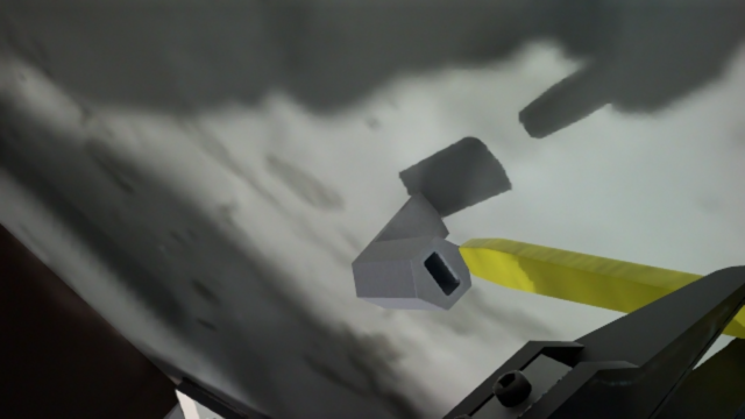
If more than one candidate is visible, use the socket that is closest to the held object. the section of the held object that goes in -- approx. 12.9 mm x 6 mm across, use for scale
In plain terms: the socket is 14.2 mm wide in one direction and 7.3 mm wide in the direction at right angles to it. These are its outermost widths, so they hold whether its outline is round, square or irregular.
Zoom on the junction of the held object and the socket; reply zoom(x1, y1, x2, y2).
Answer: zoom(390, 140, 630, 380)
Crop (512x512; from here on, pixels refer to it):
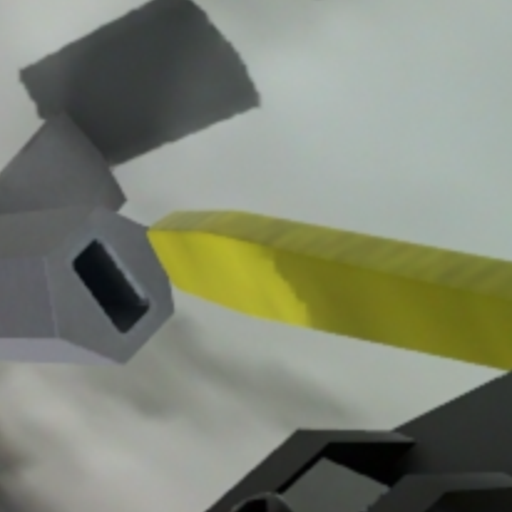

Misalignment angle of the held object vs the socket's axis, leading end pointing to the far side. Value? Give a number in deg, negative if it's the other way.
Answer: 10

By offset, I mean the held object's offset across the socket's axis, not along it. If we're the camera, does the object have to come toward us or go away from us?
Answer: away from us

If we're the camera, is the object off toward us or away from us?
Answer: toward us

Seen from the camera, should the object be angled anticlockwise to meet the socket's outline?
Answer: Yes

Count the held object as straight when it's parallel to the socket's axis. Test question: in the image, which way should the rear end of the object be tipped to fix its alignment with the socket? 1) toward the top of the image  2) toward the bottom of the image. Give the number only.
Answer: 1

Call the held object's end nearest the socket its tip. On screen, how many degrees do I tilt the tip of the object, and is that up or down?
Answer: 7°, down

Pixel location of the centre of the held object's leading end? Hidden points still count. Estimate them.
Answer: [174, 249]

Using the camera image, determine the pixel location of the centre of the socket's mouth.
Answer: [111, 284]

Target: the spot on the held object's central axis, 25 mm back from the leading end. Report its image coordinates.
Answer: [260, 267]

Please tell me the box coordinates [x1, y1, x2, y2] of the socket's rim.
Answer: [69, 232, 153, 336]

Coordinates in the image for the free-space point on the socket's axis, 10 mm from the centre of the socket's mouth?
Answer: [149, 283]

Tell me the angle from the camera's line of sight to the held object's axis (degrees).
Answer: 26

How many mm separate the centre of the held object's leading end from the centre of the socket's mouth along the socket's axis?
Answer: 21.0 mm

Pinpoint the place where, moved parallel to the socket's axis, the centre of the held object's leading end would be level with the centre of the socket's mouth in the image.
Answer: [93, 254]
